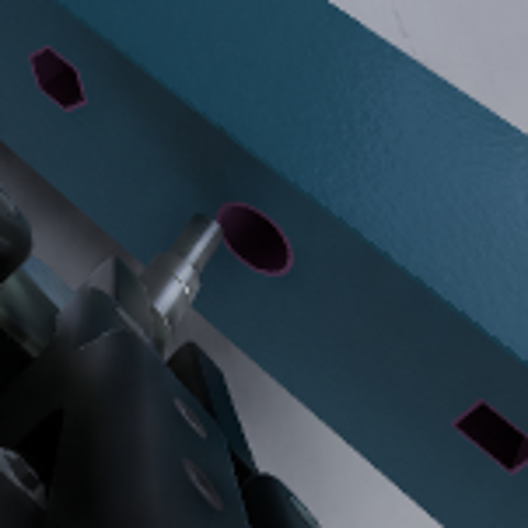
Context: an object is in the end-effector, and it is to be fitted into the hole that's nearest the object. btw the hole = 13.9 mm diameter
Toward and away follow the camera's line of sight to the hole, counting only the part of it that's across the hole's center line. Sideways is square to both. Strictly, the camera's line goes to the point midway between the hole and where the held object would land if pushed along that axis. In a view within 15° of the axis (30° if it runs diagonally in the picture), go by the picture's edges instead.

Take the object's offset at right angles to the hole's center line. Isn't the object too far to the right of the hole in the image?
No
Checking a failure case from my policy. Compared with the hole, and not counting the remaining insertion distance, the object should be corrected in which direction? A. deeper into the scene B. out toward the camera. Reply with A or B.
A
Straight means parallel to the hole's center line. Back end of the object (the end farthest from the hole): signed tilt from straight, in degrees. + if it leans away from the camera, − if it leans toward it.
-6.1°
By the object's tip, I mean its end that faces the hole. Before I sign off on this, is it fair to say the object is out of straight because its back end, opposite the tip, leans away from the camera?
No
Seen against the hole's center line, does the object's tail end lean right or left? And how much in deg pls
5.5 deg right
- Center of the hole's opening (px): [253, 239]
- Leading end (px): [207, 227]
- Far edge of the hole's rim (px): [238, 255]
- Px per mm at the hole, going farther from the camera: 3.3
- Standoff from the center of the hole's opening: 0.006 m
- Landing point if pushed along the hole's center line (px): [226, 205]
